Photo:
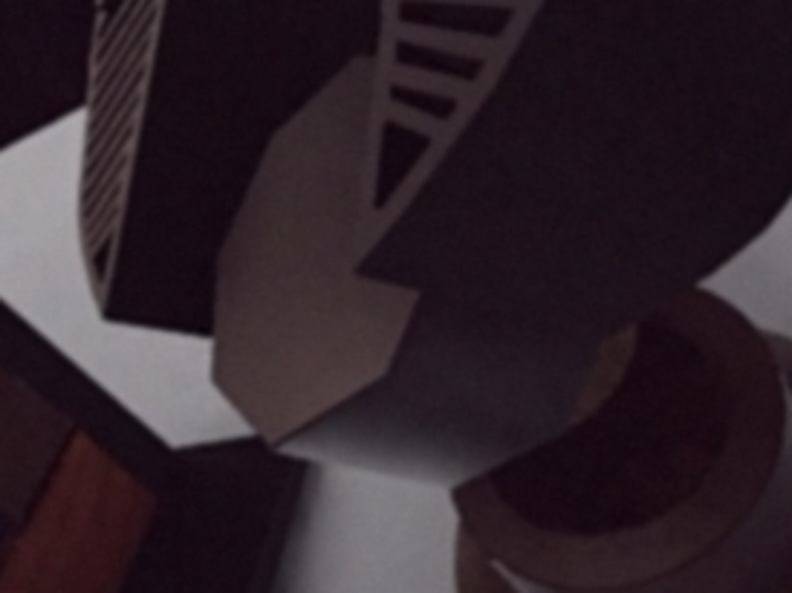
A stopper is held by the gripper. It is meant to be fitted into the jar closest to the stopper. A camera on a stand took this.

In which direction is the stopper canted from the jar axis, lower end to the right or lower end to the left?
right

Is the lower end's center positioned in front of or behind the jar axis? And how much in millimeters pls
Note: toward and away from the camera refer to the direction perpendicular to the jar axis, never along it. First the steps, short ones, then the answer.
Lower end at (554, 328), jar at (597, 408)
Gap along the axis ≈ 7.5 mm
Pushed straight in, it lands at (583, 374)
Its miss has a component of 36.1 px away from the viewer
Scale that way ≈ 8.17 px/mm
Offset = 36.1 / 8.17 = 4.4 mm
Answer: behind, 4.4 mm

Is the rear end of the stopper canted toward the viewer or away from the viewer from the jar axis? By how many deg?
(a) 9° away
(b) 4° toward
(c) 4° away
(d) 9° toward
d

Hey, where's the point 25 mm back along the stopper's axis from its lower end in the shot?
(356, 246)

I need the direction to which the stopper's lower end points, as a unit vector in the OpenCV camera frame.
[0.74, 0.39, 0.55]

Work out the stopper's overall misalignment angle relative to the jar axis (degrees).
25°
